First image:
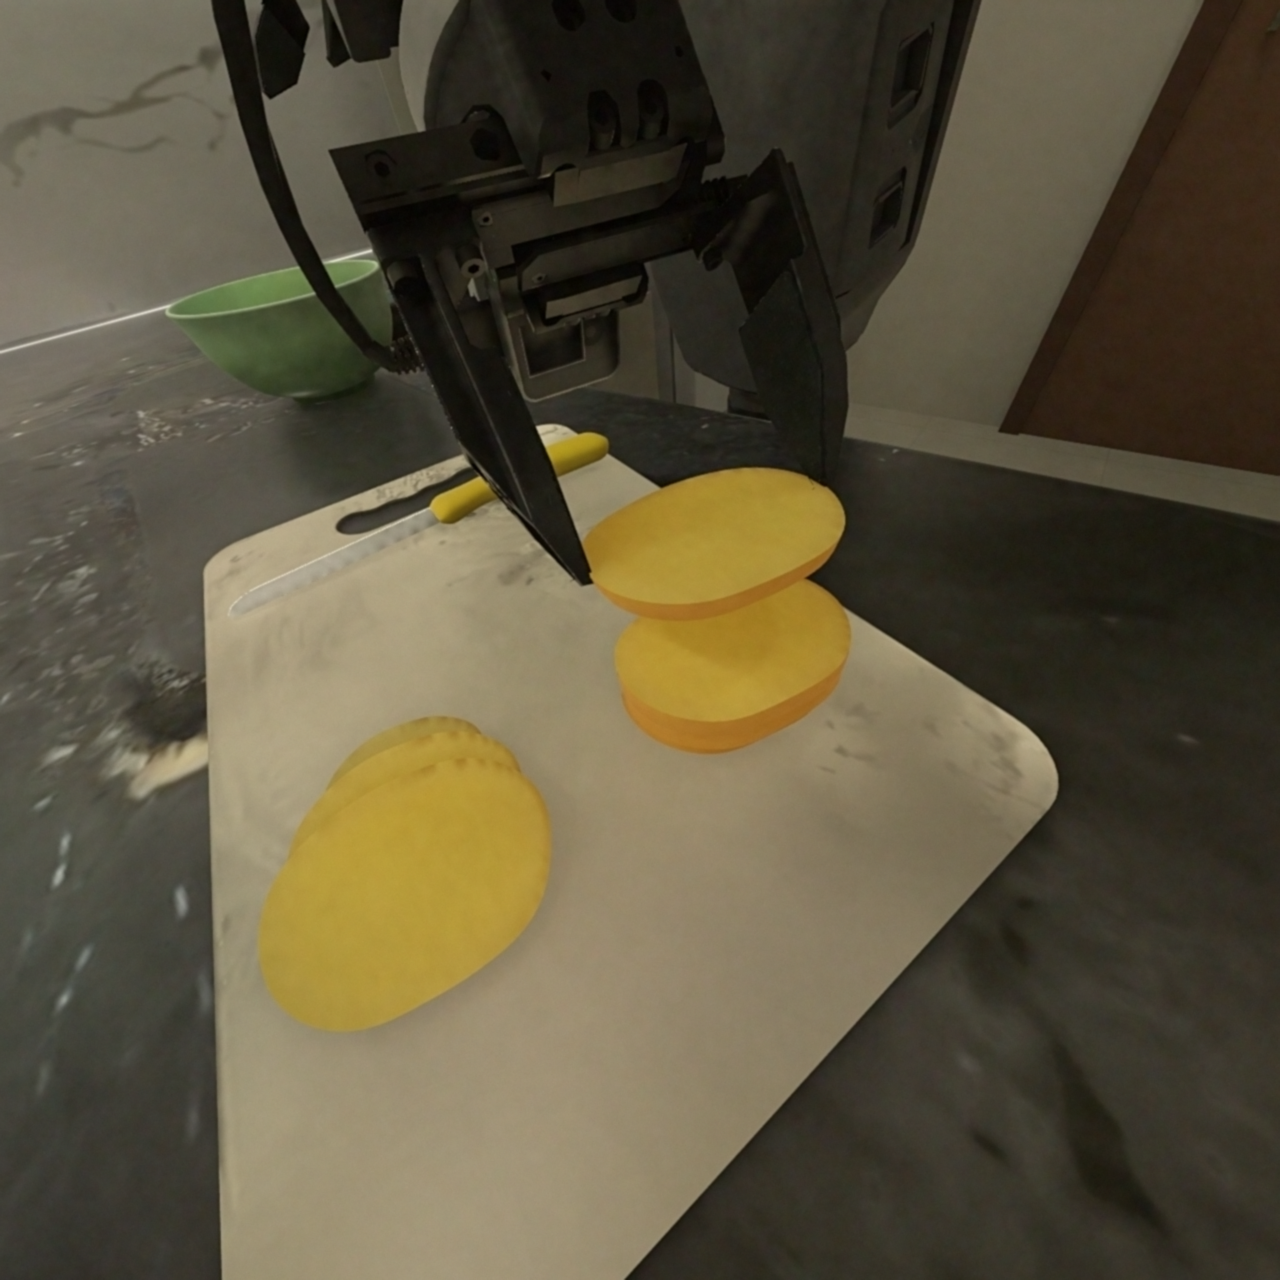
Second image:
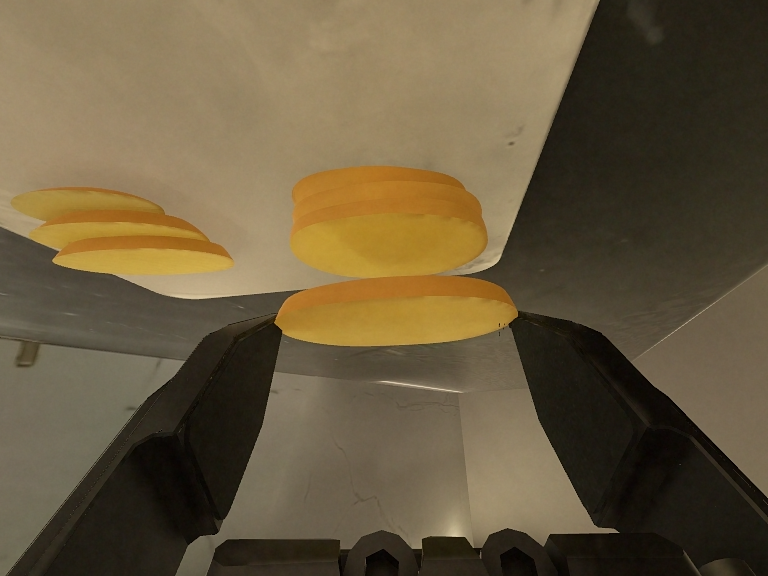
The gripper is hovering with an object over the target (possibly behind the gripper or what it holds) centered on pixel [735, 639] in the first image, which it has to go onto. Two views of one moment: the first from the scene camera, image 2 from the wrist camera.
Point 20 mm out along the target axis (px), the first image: [738, 589]
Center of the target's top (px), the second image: [390, 252]

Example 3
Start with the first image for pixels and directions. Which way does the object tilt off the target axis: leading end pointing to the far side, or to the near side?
Near side

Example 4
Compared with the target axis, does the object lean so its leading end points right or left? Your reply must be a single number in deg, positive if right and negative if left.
+0.9
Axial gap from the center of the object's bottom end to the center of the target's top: 26.2 mm
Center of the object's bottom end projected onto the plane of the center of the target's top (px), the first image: [711, 611]
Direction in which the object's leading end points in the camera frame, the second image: [-0.04, -0.93, 0.38]
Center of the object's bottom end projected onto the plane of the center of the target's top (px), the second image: [391, 235]
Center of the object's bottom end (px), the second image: [395, 308]

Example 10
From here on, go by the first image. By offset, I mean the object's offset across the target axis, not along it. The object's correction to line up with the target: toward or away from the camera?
Toward

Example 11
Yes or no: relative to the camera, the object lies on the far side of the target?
Yes
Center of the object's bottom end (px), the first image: [712, 544]
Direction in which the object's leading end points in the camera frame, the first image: [0.12, 0.68, 0.73]
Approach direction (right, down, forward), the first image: [0.11, 0.66, 0.75]
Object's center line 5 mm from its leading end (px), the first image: [712, 529]
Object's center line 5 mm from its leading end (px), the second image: [396, 324]
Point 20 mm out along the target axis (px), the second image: [392, 303]
